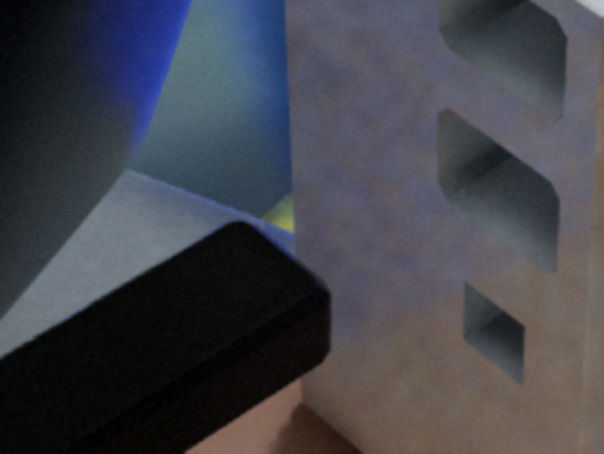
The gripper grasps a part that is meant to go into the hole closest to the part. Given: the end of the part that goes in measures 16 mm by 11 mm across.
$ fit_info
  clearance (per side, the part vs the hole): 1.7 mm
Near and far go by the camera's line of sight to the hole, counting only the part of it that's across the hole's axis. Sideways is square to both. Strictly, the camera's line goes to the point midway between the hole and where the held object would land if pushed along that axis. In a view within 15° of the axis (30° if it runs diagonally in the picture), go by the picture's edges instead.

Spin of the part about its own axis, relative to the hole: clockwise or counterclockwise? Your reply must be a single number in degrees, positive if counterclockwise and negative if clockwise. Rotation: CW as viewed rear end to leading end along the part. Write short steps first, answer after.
Across its leading end, its midline runs from (244, 242) to (338, 321)
Matched to the hole, that would run from (245, 243) to (338, 320)
So it's rolled about 1° clockwise
=> -1
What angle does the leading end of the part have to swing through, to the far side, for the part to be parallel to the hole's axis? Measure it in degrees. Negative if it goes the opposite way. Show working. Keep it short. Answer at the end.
Leading end at (290, 281)
30 mm back along its center line: (57, 426)
If it were straight, that would be at (59, 432)
The difference has a component of 1.5 px to the near side
At about 3.59 px/mm, that's 1.5 / 3.59 = 0.4 mm
Its rear end leans asin(0.4 / 30) = 1° that way, so its leading end points to the far side
=> -1
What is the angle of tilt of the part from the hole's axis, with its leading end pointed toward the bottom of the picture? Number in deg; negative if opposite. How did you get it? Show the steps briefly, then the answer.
Leading end at (290, 281)
30 mm back along its center line: (57, 426)
If it were straight, that would be at (59, 432)
The difference has a component of 5.4 px toward the top of the picture
At about 10.1 px/mm, that's 5.4 / 10.1 = 0.5 mm
Its rear end leans asin(0.5 / 30) = 1° that way, so its leading end points toward the bottom of the picture
=> 1
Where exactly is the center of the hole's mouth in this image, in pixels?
(497, 190)
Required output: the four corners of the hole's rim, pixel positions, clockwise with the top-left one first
(437, 100), (560, 188), (556, 281), (437, 192)
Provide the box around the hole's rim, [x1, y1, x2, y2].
[437, 100, 560, 281]
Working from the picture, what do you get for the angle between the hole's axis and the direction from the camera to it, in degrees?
60 deg
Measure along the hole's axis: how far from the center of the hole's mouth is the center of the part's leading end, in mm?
27.0 mm
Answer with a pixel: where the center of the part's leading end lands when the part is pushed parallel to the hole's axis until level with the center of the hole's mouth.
(476, 160)
